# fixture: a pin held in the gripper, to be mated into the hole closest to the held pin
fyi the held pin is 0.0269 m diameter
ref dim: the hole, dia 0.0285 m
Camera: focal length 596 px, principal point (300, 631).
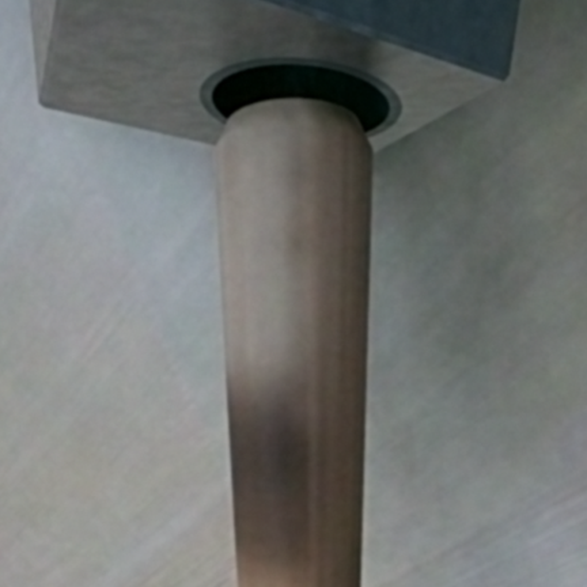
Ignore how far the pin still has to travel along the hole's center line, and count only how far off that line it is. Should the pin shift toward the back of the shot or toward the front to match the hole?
Toward the front
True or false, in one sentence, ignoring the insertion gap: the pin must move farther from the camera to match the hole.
False, it must not move farther from the camera.
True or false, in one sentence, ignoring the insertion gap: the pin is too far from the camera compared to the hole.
True, it is too far from the camera.
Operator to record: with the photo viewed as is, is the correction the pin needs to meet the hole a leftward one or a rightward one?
Rightward
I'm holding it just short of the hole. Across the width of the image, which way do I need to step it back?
To the right.
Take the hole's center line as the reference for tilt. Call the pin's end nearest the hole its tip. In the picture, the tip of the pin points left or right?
left
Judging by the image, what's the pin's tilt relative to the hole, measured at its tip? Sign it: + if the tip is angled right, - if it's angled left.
-3.7°
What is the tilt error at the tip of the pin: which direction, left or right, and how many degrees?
Left, 3.7°
